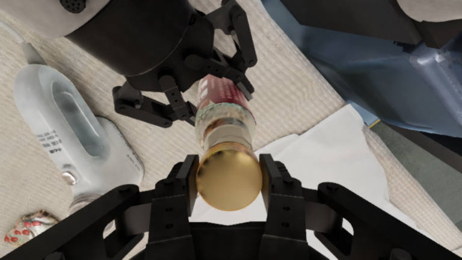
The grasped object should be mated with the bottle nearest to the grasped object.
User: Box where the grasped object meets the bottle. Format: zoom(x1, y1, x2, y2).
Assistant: zoom(160, 110, 270, 220)
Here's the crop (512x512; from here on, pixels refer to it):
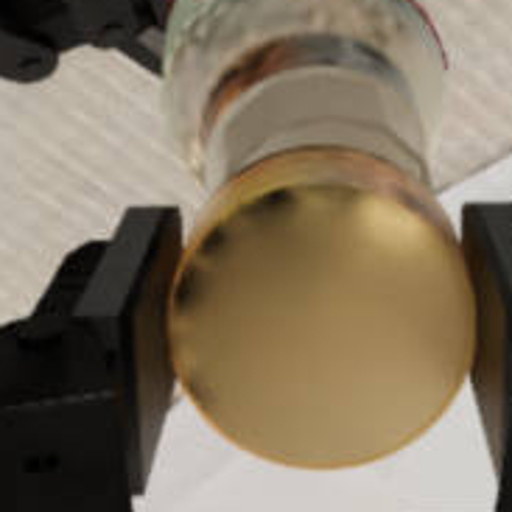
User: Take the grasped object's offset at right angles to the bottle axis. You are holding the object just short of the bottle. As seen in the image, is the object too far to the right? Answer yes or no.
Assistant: No
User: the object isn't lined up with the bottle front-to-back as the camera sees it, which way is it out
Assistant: back, away from the camera
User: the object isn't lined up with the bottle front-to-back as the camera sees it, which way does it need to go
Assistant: forward, toward the camera
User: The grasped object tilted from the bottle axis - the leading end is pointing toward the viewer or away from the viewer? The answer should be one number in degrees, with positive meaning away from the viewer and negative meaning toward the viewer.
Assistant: 15
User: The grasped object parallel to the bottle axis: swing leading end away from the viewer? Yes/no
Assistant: no
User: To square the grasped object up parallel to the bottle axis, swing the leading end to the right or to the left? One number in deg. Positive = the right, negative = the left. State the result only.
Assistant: -4
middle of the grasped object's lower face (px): (322, 279)
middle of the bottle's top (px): (325, 212)
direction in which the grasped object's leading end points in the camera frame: [0.00, -0.22, 0.98]
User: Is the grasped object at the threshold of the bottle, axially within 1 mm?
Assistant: no
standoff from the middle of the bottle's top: 14.6 mm
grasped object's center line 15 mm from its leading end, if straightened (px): (333, 347)
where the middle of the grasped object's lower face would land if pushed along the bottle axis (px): (313, 223)
